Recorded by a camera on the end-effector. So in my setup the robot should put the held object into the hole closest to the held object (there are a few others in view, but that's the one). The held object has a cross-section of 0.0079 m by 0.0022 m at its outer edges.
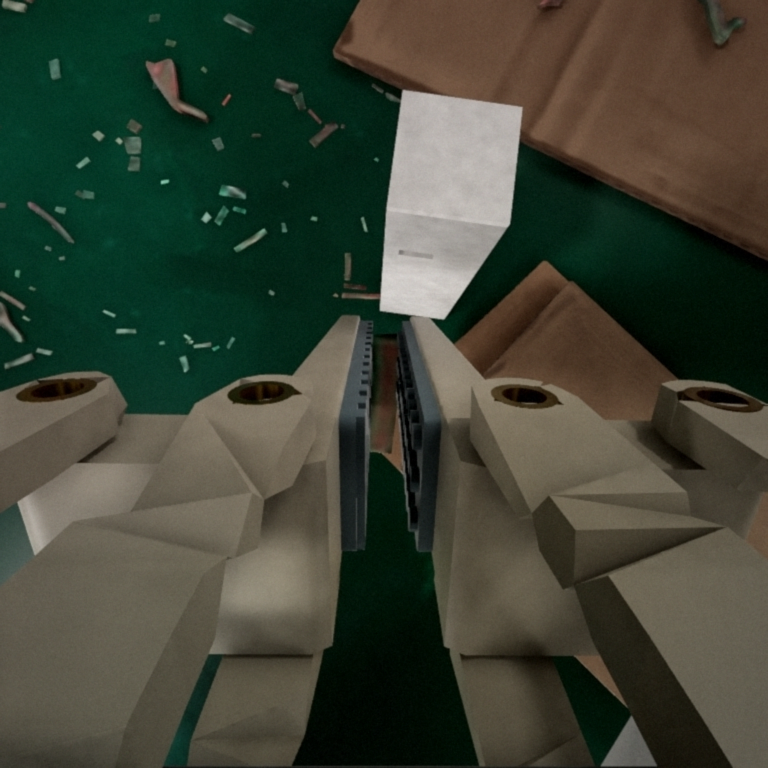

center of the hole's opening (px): (416, 254)
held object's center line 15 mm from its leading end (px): (383, 392)
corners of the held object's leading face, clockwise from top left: (374, 329), (406, 332), (406, 334), (375, 331)
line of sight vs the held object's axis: 77.6°
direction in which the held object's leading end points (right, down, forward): [0.11, -0.99, 0.10]
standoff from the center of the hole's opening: 19.1 mm
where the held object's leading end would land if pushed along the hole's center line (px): (400, 257)
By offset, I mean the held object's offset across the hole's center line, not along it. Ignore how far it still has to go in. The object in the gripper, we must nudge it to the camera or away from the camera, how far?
To the camera, 3.1 mm.
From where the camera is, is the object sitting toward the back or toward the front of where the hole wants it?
back
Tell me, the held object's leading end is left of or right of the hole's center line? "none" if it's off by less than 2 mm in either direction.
left
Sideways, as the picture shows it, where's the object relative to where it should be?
Too far left
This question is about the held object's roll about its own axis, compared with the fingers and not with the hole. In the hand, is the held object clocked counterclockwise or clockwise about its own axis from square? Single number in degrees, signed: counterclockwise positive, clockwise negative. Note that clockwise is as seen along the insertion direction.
2.7
